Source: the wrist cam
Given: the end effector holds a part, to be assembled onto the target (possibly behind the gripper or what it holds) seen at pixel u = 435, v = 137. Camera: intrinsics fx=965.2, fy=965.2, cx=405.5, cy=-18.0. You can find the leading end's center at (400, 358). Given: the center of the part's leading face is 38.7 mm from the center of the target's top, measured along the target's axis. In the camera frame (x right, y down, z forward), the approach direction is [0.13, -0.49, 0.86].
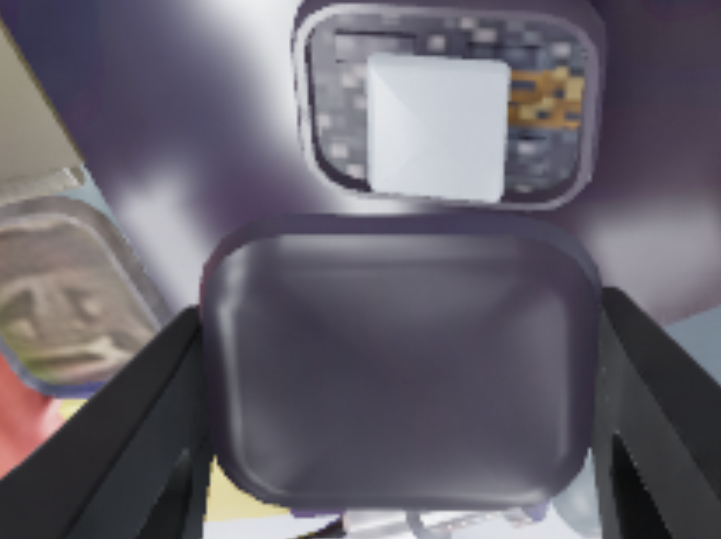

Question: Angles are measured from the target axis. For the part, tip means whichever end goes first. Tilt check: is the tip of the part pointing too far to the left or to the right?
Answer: left

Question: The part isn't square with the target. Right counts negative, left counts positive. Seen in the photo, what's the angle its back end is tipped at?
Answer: -5.1°

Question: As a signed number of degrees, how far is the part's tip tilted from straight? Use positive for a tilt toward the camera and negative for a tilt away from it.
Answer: -15.0°

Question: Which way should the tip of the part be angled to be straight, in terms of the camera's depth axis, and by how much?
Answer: Toward the camera, 15.0°
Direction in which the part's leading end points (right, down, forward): [0.01, -0.27, 0.96]
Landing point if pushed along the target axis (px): (436, 134)
